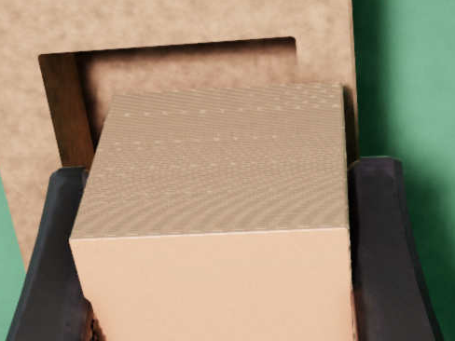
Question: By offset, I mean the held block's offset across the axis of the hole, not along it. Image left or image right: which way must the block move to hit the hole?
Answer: Image left
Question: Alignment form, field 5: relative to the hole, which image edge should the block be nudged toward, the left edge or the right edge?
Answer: Left edge
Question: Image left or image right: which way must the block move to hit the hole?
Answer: Image left
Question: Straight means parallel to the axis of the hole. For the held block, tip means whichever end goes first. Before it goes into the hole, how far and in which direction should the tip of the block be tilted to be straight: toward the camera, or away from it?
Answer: 6.6° away from the camera
